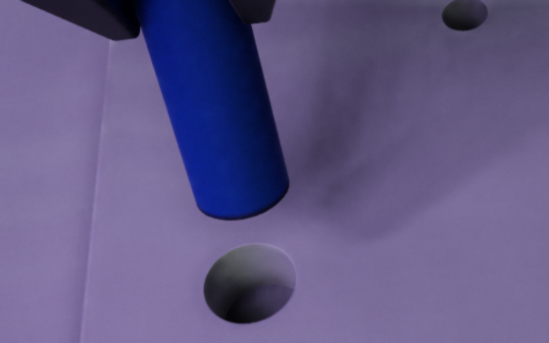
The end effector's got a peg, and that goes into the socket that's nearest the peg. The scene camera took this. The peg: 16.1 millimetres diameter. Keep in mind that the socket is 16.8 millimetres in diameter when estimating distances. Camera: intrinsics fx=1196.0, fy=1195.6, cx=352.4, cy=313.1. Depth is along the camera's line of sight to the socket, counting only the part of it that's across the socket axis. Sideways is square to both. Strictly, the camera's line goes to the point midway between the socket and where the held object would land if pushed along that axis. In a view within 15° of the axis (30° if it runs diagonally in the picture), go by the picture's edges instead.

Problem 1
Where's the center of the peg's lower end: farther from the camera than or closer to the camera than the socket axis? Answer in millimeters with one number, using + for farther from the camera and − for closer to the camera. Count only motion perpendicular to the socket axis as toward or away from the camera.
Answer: 4.3

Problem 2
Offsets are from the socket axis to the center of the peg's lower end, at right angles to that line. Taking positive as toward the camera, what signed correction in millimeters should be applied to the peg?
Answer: +4.3 mm

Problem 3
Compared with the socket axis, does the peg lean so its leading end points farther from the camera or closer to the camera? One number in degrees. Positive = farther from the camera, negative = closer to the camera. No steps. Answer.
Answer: -15

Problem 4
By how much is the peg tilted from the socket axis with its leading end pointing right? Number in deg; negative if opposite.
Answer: -5

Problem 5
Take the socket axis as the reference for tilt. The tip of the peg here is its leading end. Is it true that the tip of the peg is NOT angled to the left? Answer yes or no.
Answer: no

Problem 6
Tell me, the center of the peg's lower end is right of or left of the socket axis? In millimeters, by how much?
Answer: right, 4.9 mm

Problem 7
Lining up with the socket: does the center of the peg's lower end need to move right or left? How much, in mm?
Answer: left, 4.9 mm
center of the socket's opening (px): x=249, y=282
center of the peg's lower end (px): x=243, y=192
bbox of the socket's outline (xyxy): [204, 244, 295, 323]
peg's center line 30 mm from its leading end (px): x=198, y=34
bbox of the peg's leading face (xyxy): [196, 164, 289, 222]
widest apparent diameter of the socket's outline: 94 px
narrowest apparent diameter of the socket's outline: 75 px
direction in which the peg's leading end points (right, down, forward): [0.16, 0.74, 0.66]
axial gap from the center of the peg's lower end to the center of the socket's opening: 18.6 mm
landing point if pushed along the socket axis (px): x=267, y=254
